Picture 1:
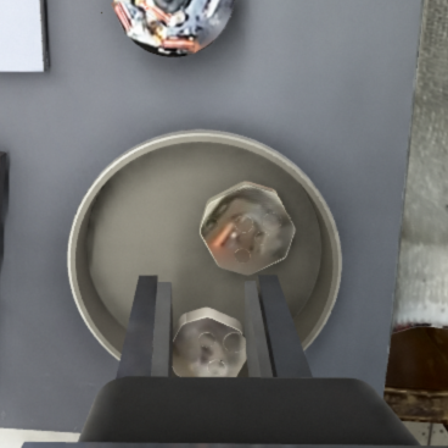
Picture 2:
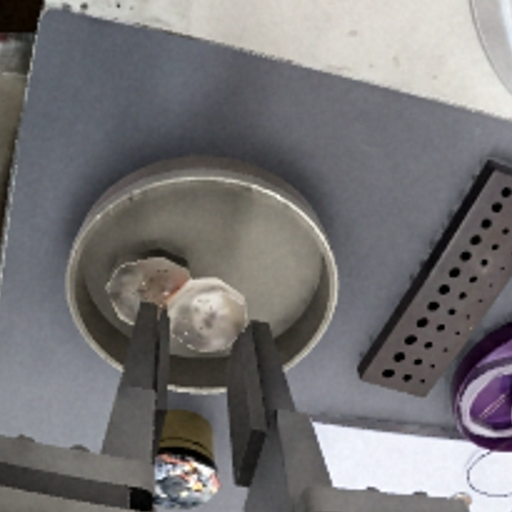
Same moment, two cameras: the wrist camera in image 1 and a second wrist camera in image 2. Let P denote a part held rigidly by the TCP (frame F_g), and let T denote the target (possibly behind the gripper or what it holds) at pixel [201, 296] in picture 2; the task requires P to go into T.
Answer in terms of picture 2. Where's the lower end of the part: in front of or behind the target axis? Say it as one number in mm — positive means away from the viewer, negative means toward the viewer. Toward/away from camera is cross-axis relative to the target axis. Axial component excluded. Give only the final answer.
-10.3
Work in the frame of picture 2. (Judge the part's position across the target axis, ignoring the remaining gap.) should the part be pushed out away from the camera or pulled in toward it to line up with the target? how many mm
pushed out away from the camera, 10.3 mm
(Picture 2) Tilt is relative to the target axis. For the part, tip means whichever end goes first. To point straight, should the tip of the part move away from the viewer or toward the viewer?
toward
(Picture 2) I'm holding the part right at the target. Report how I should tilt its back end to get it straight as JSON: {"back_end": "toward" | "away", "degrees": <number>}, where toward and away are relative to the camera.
{"back_end": "away", "degrees": 4}
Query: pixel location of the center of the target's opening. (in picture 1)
(202, 267)
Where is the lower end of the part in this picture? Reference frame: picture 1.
(207, 342)
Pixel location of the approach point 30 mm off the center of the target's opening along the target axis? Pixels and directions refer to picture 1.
(203, 324)
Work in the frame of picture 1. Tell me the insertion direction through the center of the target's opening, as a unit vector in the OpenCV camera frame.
[0.07, -0.21, 0.98]
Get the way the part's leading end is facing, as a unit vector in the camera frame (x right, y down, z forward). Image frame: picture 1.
[0.05, -0.28, 0.96]
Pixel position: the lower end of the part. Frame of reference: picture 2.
(207, 310)
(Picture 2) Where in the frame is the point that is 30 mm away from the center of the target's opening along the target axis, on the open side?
(201, 379)
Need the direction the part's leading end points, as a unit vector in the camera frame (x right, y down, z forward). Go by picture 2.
[0.04, -0.41, 0.91]
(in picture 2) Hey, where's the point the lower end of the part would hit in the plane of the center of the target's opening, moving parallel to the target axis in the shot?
(207, 263)
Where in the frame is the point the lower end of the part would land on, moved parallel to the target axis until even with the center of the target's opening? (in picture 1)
(206, 305)
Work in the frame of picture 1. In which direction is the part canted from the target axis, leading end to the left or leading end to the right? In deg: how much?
Left, 1 degree
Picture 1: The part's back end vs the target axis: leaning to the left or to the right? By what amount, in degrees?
Right, 1 degree
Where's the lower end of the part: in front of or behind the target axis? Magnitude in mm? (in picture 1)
Behind, 10.4 mm
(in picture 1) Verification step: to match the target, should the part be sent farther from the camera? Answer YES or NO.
NO
